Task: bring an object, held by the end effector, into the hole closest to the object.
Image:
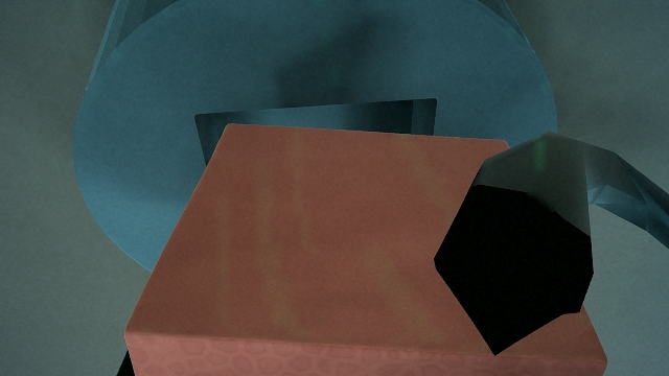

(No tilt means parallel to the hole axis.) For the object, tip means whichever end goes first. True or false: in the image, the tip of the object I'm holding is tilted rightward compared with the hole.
True

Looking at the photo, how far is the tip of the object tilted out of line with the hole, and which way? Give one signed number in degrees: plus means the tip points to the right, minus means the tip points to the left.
7°

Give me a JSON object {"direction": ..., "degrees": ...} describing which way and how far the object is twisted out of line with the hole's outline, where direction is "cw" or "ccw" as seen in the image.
{"direction": "cw", "degrees": 3}

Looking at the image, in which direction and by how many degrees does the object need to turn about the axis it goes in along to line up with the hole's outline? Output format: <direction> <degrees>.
counterclockwise 3

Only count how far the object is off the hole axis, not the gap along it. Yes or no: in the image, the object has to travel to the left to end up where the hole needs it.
Yes

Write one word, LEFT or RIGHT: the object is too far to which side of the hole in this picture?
RIGHT

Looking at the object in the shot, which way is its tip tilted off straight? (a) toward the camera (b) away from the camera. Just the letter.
b

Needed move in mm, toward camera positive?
-10 mm

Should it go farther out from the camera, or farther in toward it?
Farther out from the camera, 10 mm.

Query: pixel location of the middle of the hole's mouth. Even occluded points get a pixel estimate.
(322, 189)

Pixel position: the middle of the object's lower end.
(360, 241)

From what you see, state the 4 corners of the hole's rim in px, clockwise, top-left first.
(192, 114), (441, 96), (419, 244), (230, 260)

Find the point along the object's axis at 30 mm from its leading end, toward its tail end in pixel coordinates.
(357, 335)

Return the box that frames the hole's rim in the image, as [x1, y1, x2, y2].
[192, 96, 441, 260]

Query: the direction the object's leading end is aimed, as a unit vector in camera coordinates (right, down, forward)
[0.06, -0.54, 0.84]

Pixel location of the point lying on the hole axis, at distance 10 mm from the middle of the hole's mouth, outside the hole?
(325, 215)

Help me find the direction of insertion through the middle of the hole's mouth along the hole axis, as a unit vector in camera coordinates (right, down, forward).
[-0.09, -0.73, 0.68]

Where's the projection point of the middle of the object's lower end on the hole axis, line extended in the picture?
(330, 269)

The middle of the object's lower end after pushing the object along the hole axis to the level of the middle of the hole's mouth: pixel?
(348, 160)
